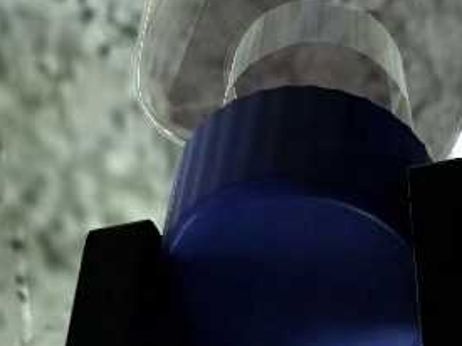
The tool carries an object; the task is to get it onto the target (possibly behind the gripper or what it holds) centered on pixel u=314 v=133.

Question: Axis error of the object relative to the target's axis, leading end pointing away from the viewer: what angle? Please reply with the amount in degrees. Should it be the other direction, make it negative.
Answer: -12
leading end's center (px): [305, 196]
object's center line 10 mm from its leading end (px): [301, 254]
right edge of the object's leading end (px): [440, 205]
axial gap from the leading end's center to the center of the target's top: 18.9 mm
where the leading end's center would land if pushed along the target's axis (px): [308, 132]
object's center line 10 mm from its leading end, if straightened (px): [304, 238]
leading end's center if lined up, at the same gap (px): [312, 197]
